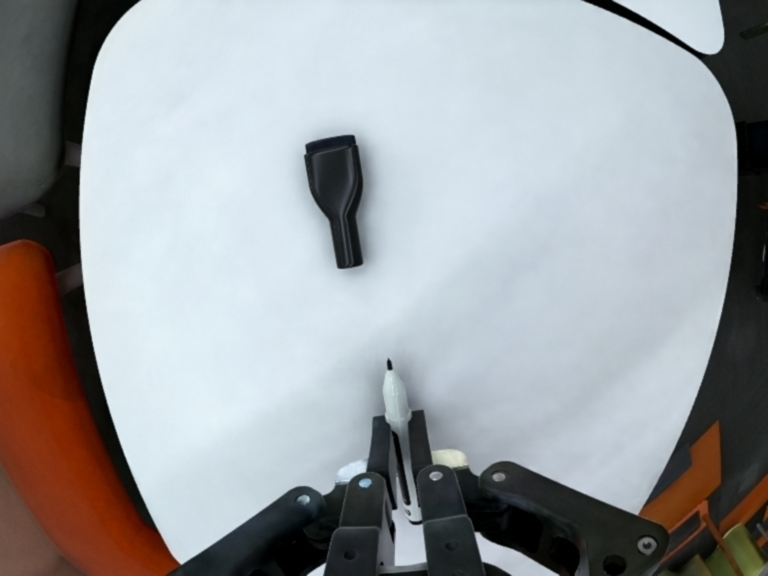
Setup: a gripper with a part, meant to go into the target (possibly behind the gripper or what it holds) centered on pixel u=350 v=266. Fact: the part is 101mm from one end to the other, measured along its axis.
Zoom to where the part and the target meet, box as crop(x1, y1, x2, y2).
crop(250, 180, 490, 420)
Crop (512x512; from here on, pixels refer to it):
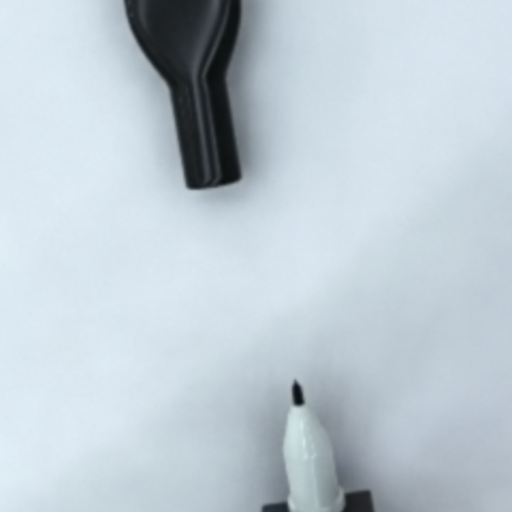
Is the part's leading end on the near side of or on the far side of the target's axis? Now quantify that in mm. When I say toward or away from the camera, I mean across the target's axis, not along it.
Unclear from this view: probably between 20.0 mm to the near side and 8.0 mm to the near side. A closer look or another angle would help.
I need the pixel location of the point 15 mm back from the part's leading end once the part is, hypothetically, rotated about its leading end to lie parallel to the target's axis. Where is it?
x=307, y=453
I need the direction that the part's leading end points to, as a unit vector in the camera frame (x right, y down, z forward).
[-0.16, -0.95, -0.28]
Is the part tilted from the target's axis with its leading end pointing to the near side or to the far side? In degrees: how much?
3.7° to the near side
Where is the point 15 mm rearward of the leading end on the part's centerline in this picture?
x=307, y=450
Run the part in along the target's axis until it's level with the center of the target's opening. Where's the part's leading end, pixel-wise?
x=263, y=185
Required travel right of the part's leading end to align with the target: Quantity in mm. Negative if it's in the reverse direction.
-7.9
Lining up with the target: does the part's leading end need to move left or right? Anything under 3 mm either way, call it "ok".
Left
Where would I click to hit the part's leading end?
x=294, y=378
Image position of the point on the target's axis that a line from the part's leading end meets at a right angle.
x=246, y=363
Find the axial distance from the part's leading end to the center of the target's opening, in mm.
33.8
